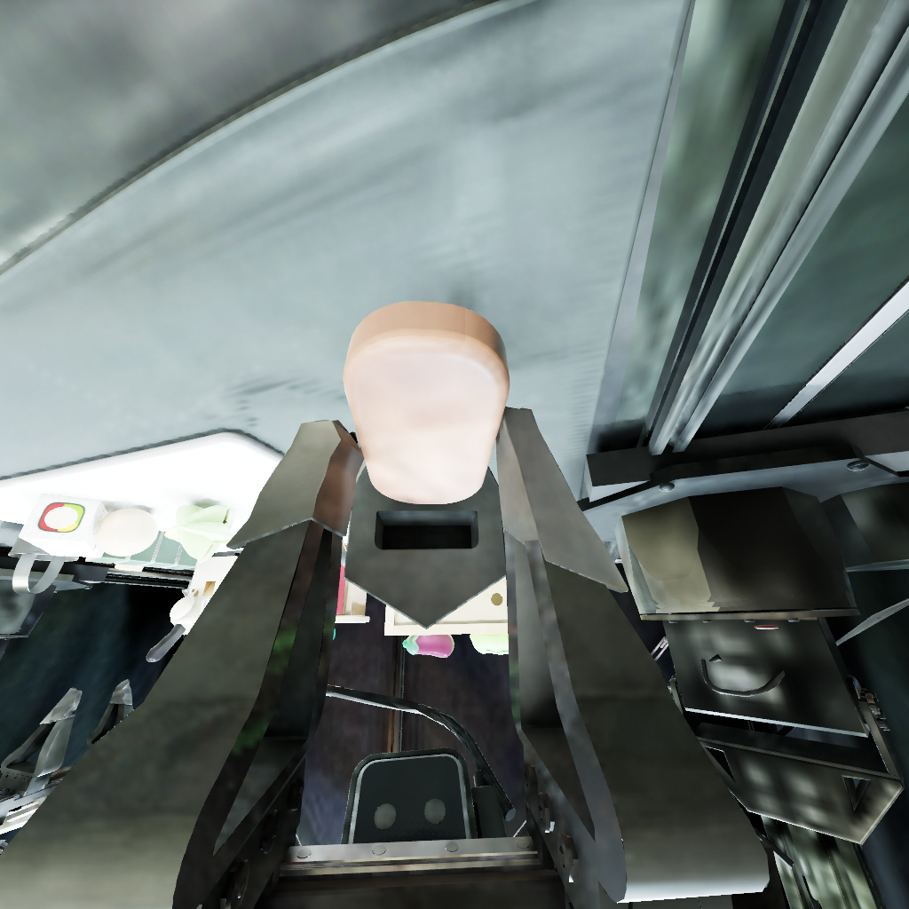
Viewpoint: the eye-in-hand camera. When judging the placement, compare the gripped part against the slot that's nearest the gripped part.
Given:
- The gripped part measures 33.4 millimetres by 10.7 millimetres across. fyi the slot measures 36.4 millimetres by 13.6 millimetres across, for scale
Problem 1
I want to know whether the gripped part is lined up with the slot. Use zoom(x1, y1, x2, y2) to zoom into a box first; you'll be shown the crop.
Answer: zoom(220, 220, 560, 560)
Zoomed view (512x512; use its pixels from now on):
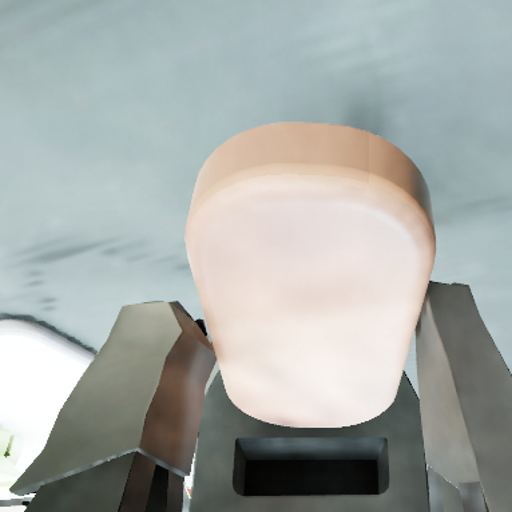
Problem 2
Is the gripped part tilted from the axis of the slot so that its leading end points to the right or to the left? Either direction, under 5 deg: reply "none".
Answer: none
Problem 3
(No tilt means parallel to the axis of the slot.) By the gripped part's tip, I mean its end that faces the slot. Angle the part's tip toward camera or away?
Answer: away
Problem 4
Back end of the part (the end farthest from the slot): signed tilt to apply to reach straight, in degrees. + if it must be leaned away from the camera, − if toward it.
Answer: -7°
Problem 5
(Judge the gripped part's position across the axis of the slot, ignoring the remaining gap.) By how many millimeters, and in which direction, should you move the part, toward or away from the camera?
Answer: 9.9 mm toward the camera
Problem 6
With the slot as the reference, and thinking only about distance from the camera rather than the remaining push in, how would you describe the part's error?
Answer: Further from the camera than the target
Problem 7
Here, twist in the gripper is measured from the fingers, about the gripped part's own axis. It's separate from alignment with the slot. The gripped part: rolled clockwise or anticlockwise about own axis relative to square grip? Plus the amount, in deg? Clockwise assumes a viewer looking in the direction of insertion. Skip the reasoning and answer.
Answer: 1 deg clockwise
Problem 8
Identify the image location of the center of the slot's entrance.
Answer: x=312, y=465
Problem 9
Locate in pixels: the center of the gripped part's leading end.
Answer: x=312, y=408
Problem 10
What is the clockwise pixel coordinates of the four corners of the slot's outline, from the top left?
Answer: x=235, y=437, x=387, y=437, x=390, y=494, x=231, y=496
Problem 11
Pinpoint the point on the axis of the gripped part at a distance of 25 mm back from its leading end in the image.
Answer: x=312, y=347
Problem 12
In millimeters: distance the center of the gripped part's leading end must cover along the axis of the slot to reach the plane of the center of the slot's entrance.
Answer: Unclear when looking along the axis: roughly 10 to 23 mm. A side view would settle it.
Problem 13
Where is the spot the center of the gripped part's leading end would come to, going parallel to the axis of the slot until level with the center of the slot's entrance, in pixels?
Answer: x=312, y=425
